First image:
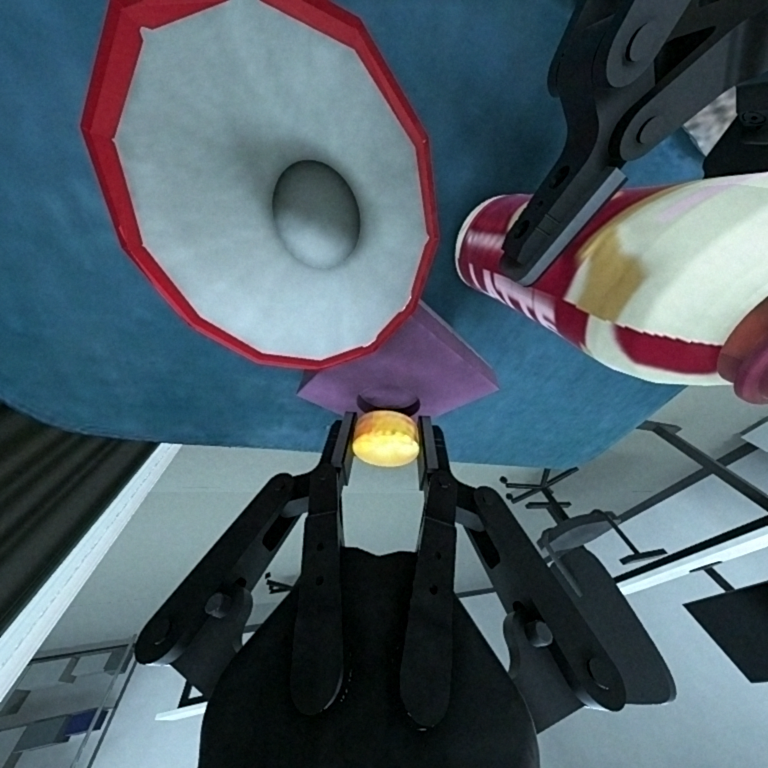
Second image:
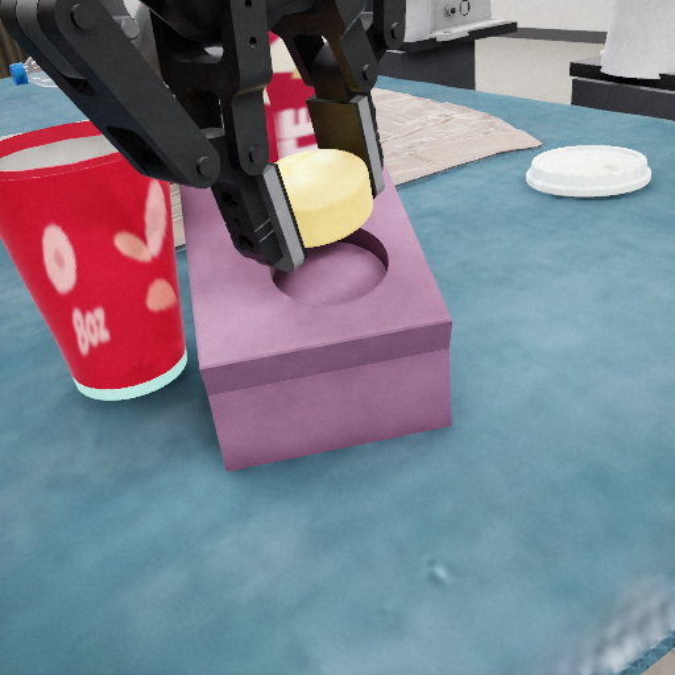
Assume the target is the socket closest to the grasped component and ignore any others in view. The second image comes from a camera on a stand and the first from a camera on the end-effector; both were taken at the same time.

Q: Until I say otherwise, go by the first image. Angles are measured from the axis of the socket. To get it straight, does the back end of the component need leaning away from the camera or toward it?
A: Away from the camera
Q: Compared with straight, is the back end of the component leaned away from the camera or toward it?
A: Toward the camera
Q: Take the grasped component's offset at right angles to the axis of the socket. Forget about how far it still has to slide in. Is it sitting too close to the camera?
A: Yes
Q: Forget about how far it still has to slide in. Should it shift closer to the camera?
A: No
